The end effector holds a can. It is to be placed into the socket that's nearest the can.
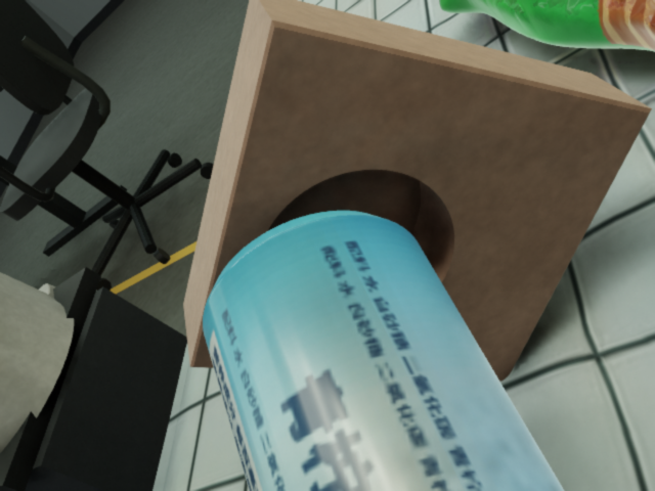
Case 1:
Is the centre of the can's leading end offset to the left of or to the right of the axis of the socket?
left

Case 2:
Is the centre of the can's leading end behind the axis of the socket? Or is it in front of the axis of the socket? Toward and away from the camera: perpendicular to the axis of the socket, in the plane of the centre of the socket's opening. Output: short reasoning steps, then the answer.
Leading end at [308, 281], socket at [358, 262]
Gap along the axis ≈ 15.9 mm
Pushed straight in, it lands at [295, 245]
Its miss has a component of 40.9 px toward the viewer
Scale that way ≈ 3.09 px/mm
Offset = 40.9 / 3.09 = 13.2 mm
=> in front

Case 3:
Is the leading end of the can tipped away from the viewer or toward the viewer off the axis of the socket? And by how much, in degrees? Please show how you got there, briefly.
If it were straight, the can would be seen about 38° from end-on
It's seen about 55° from end-on
Its tail end leans 55 - 38 = 17° away from the viewer, so its leading end points toward the viewer
=> 17° toward

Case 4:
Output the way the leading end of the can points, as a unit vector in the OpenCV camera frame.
[-0.34, -0.72, 0.60]

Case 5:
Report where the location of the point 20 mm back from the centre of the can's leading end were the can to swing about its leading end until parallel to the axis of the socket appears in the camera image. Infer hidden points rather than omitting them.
[329, 335]
